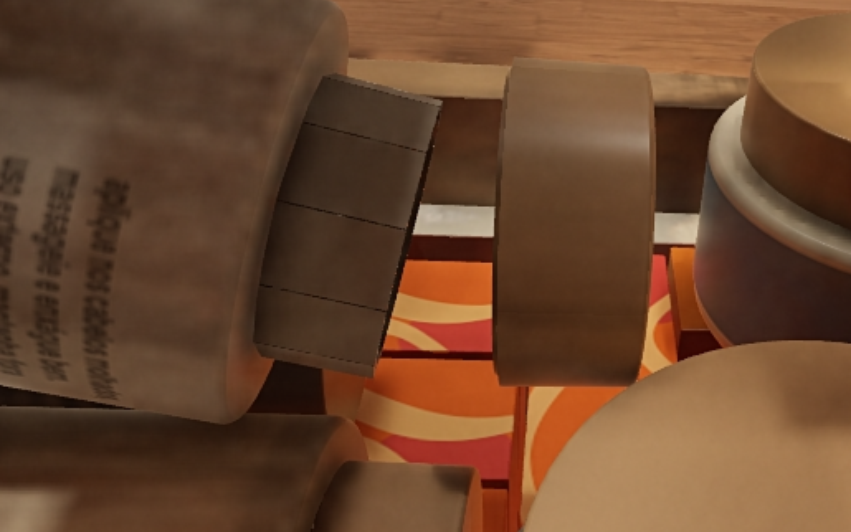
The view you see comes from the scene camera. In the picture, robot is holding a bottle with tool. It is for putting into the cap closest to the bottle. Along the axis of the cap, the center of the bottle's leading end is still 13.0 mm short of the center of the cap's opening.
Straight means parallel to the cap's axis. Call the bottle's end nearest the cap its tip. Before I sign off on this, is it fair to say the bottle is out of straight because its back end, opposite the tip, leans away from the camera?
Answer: No
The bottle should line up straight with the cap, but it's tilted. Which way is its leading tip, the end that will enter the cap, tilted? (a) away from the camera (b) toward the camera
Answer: a
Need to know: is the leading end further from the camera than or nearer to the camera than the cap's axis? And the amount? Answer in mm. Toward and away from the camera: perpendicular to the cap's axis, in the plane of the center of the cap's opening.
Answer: Can't tell exactly from this view: probably between 7.0 mm nearer and 11.0 mm further. A closer look or another angle would help.
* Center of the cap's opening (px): [504, 220]
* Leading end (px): [410, 237]
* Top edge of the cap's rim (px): [510, 74]
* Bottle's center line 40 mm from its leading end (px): [106, 170]
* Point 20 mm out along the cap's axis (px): [358, 214]
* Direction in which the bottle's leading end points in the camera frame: [0.96, 0.23, 0.19]
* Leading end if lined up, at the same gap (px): [410, 216]
